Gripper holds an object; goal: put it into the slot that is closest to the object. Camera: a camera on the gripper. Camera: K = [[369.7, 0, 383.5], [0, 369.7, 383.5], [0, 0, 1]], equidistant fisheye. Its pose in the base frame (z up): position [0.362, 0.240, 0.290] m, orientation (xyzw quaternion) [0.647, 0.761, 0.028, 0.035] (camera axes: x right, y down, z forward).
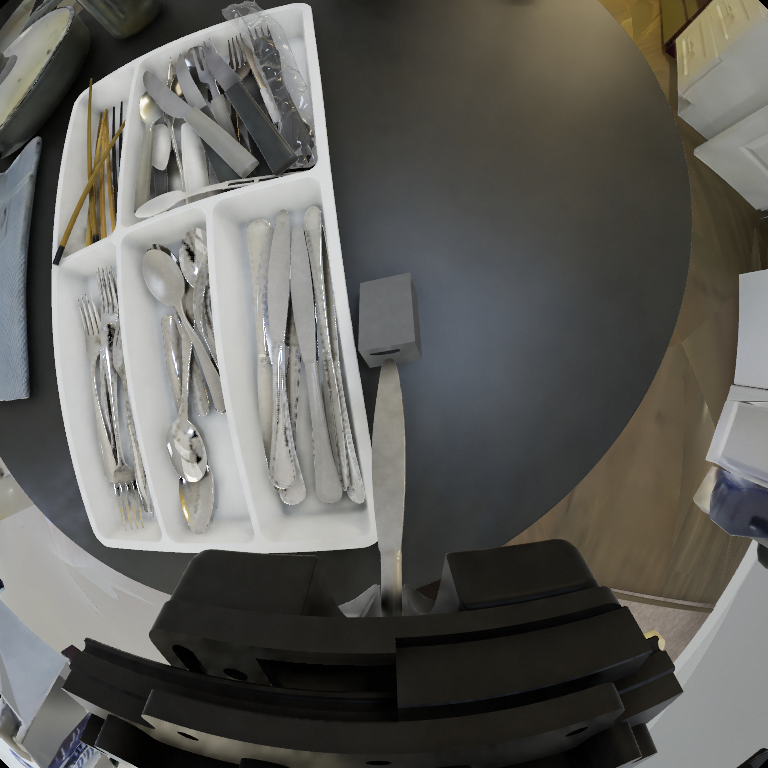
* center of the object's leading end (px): (388, 358)
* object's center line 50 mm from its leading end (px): (389, 432)
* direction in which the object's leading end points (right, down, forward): [-0.01, -0.81, 0.58]
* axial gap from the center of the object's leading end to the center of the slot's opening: 2.3 mm
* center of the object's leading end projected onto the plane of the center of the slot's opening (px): (388, 355)

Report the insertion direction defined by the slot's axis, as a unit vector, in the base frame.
[-0.83, -0.16, -0.54]

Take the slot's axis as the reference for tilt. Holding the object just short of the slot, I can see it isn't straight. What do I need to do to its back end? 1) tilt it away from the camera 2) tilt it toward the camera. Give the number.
1

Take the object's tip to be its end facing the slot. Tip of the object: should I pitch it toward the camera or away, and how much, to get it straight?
Toward, 8°

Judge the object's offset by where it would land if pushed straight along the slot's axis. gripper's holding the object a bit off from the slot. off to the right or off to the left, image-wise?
to the right

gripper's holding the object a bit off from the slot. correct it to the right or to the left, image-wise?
to the left

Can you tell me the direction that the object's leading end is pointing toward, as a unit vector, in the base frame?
[-0.74, -0.14, -0.65]
